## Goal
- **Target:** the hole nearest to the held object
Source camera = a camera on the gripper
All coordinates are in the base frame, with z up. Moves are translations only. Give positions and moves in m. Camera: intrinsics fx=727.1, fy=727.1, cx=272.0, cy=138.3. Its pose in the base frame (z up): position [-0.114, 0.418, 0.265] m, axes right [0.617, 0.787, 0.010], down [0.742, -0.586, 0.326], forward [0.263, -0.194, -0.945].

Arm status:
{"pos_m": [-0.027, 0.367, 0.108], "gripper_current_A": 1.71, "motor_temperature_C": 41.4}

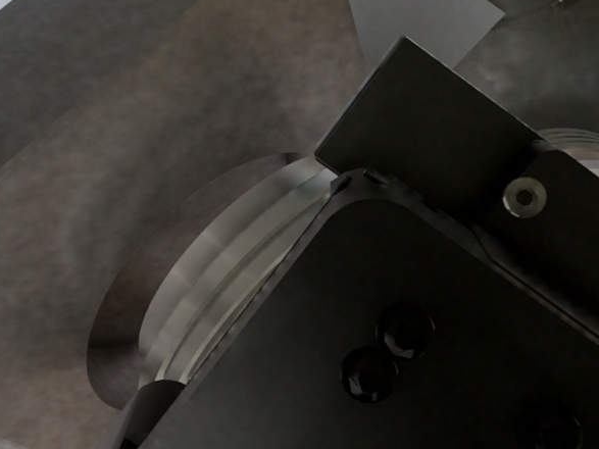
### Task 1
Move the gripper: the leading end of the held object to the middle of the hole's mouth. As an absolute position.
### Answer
[-0.022, 0.354, 0.100]
